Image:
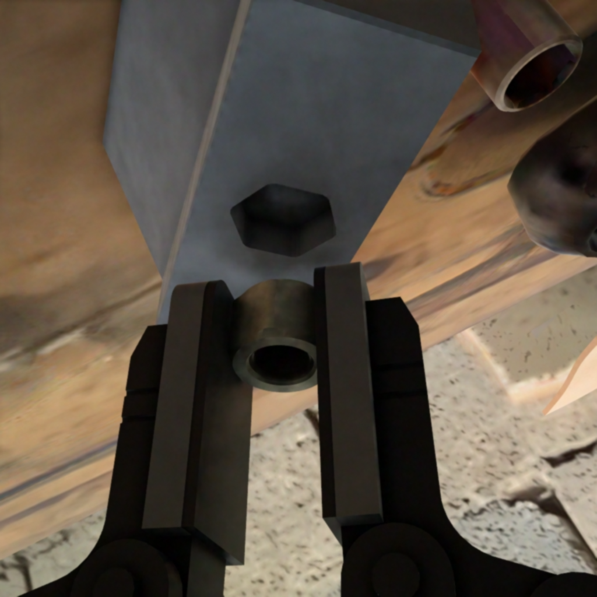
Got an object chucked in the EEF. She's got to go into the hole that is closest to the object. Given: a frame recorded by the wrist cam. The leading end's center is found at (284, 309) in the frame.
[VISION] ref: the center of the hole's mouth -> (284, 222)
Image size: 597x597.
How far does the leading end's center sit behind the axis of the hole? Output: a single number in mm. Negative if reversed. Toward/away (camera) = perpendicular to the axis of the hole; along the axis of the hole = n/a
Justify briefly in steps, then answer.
Leading end at (284, 309), hole at (284, 222)
Gap along the axis ≈ 11.0 mm
Pushed straight in, it lands at (286, 255)
Its miss has a component of 33.1 px away from the viewer
Scale that way ≈ 3.95 px/mm
Offset = 33.1 / 3.95 = 8.4 mm
Answer: 8.4
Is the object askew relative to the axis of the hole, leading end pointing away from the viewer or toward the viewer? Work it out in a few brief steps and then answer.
If it were straight, the object would be seen about 55° from end-on
It's seen about 51° from end-on
Its back end leans 55 - 51 = 4° toward the viewer, so its leading end points away from the viewer
Answer: Away
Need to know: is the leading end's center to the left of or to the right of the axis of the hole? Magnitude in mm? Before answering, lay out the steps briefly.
Leading end at (284, 309), hole at (284, 222)
Gap along the axis ≈ 11.0 mm
Pushed straight in, it lands at (286, 255)
Its miss has a component of 3.5 px to the right
Scale that way ≈ 6.09 px/mm
Offset = 3.5 / 6.09 = 0.6 mm
Answer: 0.6 mm right
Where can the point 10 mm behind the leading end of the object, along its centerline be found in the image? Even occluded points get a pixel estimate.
(281, 360)
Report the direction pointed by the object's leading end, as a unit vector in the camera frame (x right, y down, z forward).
[0.03, -0.76, 0.64]
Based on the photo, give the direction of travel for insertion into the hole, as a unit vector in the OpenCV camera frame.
[0.02, -0.81, 0.58]
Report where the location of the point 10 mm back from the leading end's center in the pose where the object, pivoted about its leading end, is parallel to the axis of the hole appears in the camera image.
(282, 363)
